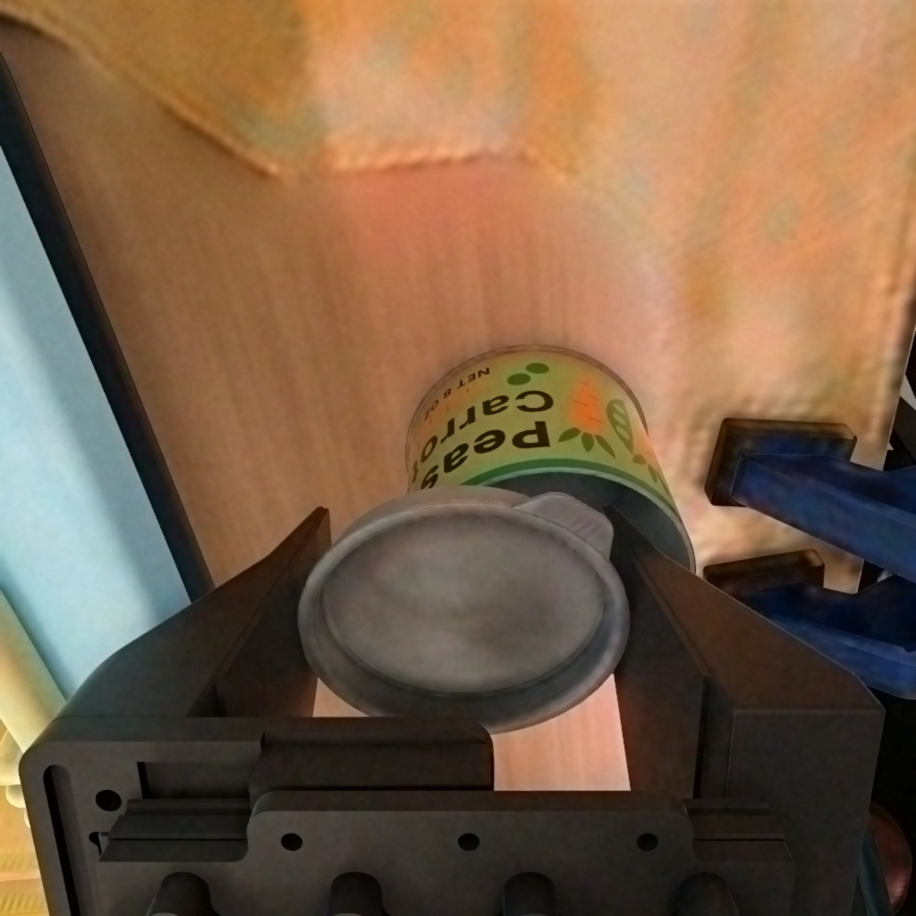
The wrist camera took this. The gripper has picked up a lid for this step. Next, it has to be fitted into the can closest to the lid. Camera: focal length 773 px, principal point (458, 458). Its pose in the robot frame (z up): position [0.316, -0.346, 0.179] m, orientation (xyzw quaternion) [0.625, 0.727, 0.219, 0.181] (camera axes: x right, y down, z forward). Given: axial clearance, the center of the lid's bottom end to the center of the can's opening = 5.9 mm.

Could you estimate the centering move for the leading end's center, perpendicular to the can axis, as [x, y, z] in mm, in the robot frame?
[0.0, 18.4, 0.0]
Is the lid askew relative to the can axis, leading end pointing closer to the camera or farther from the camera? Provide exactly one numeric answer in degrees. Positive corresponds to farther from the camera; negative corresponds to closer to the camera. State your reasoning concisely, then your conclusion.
If it were straight, the lid would be seen about 43° from end-on
It's seen about 45° from end-on
Its tail end leans 45 - 43 = 2° farther from the camera, so its leading end points closer to the camera
=> -2
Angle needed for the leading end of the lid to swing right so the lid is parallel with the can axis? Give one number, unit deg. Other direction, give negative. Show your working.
Leading end at (463, 599)
10 mm back along its center line: (463, 636)
If it were straight, that would be at (464, 635)
The difference has a component of 0.8 px left
At about 5.09 px/mm, that's 0.8 / 5.09 = 0.2 mm
Its tail end leans asin(0.2 / 10) = 1° that way, so its leading end points right
=> -1
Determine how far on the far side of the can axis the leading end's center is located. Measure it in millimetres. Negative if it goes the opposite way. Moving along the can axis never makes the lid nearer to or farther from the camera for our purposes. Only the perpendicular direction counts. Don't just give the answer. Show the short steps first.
Leading end at (463, 599), can at (547, 589)
Gap along the axis ≈ 5.9 mm
Pushed straight in, it lands at (462, 580)
Its miss has a component of 16.3 px closer to the camera
Scale that way ≈ 3.49 px/mm
Offset = 16.3 / 3.49 = 4.7 mm
=> -4.7
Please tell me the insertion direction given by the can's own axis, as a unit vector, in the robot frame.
[0.00, 0.00, -1.00]
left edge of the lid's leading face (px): (321, 609)
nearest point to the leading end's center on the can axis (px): (550, 608)
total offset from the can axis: 18.4 mm
